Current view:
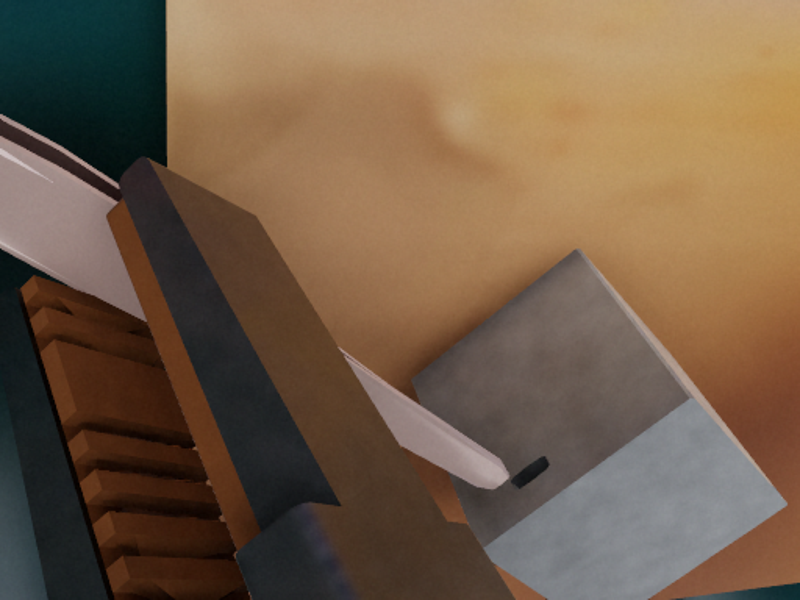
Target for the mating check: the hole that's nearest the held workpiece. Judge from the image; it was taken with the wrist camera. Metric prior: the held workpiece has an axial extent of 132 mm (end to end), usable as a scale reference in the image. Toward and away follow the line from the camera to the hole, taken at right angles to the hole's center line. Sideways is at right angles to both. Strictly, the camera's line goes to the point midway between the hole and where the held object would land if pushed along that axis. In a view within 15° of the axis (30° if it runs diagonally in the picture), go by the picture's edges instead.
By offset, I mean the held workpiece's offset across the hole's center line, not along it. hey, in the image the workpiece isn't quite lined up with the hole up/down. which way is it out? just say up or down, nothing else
down
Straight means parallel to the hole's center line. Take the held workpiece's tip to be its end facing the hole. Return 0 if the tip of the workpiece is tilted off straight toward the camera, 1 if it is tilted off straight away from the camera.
1
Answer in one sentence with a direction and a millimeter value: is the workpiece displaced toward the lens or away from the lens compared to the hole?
It is displaced 1 mm away from the lens.
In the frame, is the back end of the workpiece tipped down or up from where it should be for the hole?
down
